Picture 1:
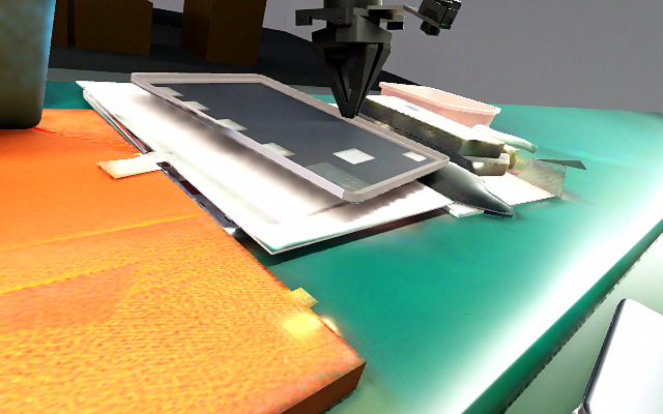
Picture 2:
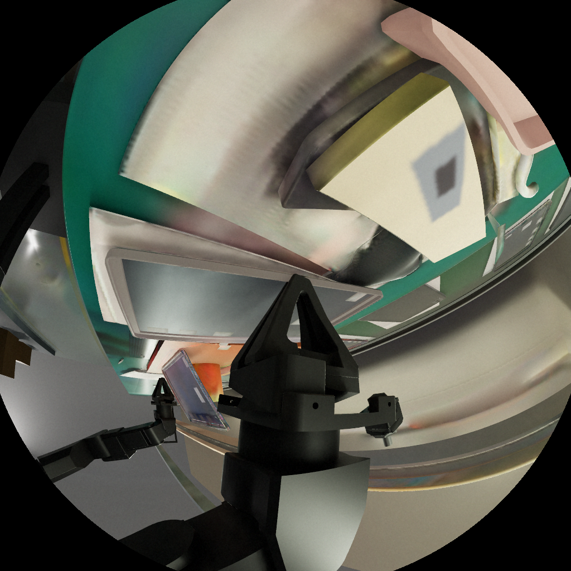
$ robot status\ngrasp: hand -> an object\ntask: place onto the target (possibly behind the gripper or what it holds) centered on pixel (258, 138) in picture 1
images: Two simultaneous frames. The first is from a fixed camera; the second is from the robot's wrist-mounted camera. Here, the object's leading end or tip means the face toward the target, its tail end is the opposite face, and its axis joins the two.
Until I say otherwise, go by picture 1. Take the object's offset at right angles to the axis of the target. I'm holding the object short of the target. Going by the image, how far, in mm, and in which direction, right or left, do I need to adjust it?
26 mm, left

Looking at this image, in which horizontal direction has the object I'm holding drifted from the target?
To the right.

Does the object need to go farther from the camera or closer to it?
Closer to the camera, by 13 mm.
